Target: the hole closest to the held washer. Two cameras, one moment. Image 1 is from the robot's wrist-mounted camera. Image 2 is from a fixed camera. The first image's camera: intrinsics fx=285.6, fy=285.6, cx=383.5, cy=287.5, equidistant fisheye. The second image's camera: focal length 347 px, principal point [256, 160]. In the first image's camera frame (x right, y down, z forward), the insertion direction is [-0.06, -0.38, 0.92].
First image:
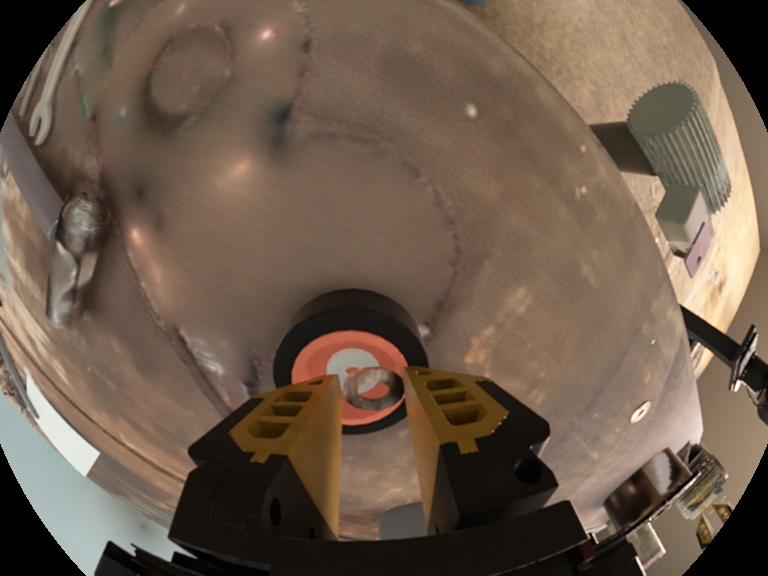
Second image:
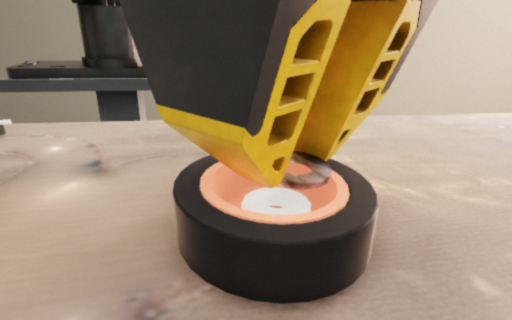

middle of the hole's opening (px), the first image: [350, 385]
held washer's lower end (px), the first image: [373, 388]
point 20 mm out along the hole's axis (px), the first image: [349, 420]
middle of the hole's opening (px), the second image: [273, 180]
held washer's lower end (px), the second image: [294, 170]
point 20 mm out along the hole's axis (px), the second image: [275, 125]
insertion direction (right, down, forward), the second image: [-0.02, 0.93, 0.37]
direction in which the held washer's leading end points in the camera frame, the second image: [-0.07, 0.90, 0.43]
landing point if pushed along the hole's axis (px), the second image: [294, 174]
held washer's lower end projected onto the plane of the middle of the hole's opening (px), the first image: [373, 386]

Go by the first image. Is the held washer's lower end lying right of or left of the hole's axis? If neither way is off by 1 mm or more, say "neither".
right

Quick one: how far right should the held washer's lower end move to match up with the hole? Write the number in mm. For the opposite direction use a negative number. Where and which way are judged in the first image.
-10

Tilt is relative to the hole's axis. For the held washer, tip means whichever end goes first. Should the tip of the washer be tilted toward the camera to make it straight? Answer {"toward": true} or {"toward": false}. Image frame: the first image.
{"toward": false}
